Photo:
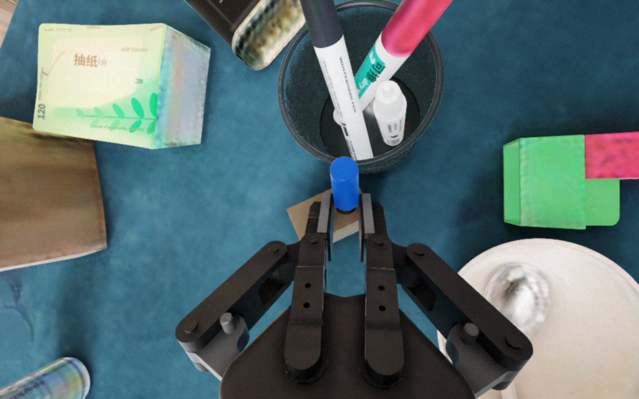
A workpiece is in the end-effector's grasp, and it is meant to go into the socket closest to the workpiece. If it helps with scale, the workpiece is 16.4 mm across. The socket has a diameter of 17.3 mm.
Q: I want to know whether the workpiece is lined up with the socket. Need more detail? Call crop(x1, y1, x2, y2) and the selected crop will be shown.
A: crop(300, 150, 410, 260)
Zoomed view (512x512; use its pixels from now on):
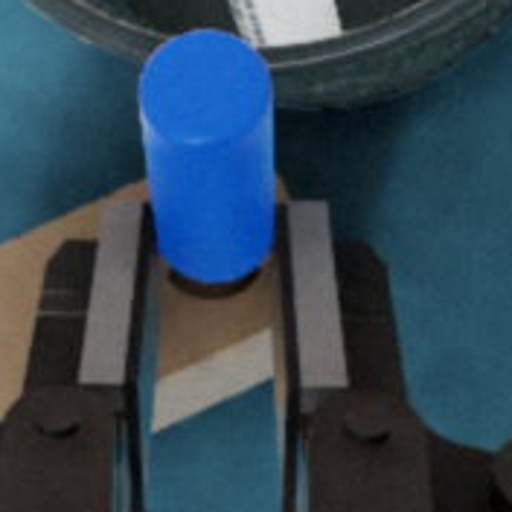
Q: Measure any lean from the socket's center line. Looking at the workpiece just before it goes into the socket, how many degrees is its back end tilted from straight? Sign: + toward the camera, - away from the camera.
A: -4°
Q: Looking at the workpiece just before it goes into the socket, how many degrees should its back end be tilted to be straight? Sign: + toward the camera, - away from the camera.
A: +4°
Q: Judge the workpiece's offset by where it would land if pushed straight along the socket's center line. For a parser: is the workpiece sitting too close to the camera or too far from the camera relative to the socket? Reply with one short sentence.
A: It is too close to the camera.
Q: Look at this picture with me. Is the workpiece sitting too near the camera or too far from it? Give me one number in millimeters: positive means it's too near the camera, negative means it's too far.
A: +5.5 mm
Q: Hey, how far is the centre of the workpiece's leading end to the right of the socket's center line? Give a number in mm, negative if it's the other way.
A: 0.6
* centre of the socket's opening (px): (211, 246)
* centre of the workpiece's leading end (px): (214, 226)
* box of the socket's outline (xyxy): [156, 194, 267, 299]
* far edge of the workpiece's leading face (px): (210, 171)
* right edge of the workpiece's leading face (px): (274, 222)
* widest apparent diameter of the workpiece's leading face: 121 px
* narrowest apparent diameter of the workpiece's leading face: 111 px
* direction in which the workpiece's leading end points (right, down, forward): [0.11, 0.37, 0.92]
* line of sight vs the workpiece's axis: 22 degrees
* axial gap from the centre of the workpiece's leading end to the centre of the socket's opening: 26.9 mm
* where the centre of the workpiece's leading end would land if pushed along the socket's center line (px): (218, 280)
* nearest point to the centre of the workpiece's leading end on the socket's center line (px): (207, 188)
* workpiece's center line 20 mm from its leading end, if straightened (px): (210, 176)
